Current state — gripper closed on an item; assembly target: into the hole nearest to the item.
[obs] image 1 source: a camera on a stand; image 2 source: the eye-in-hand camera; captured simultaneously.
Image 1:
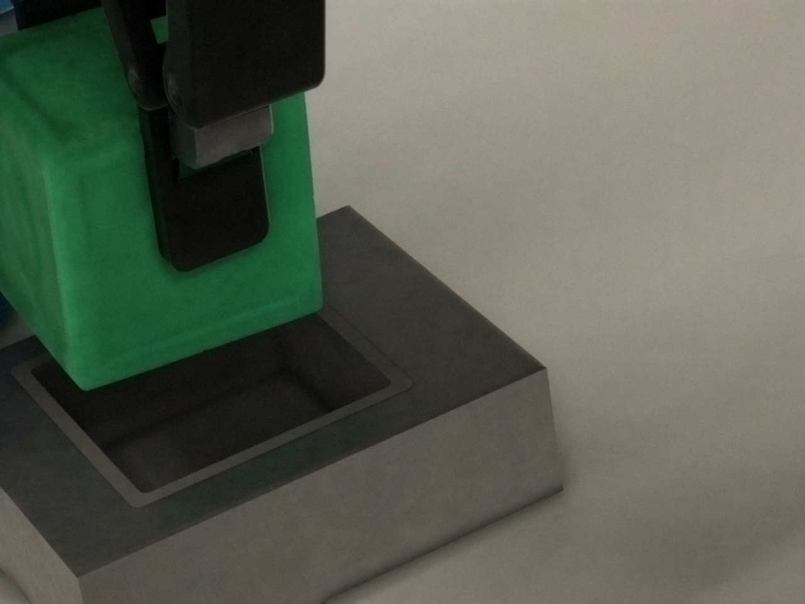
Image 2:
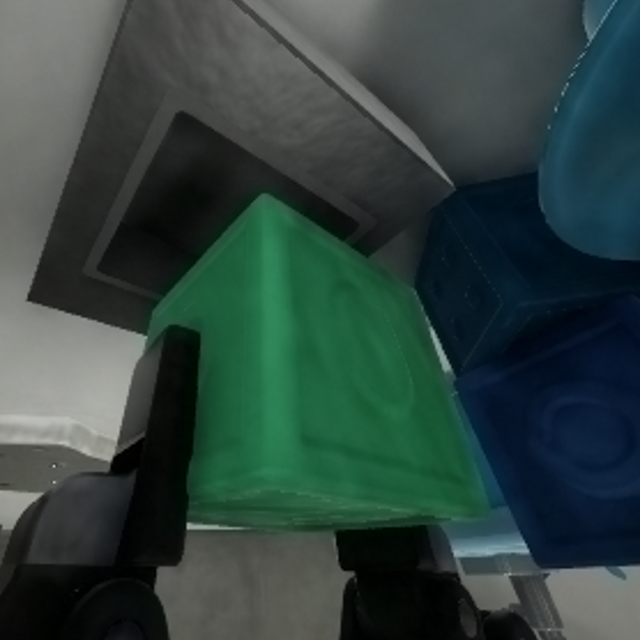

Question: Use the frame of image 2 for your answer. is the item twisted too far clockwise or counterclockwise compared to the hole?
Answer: clockwise

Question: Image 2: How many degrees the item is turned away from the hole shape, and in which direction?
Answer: 1.7° clockwise

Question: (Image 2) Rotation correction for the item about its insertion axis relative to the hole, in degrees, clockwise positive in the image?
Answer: -1.7

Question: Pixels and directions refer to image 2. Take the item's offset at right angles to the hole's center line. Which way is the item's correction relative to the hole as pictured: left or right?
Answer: Left

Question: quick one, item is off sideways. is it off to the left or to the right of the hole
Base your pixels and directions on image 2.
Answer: to the right

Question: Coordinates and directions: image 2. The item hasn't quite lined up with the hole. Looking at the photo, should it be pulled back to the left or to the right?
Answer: It should be pulled back to the left.

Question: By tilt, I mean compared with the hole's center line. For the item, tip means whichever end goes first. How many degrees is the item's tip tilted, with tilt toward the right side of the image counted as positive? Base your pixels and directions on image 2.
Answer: 3.7°

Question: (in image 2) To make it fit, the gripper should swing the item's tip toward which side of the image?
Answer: Left

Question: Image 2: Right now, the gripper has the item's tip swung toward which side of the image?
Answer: Right

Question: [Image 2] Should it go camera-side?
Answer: Yes.

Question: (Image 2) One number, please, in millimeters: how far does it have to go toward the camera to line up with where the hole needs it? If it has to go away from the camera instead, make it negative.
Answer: +9.0 mm
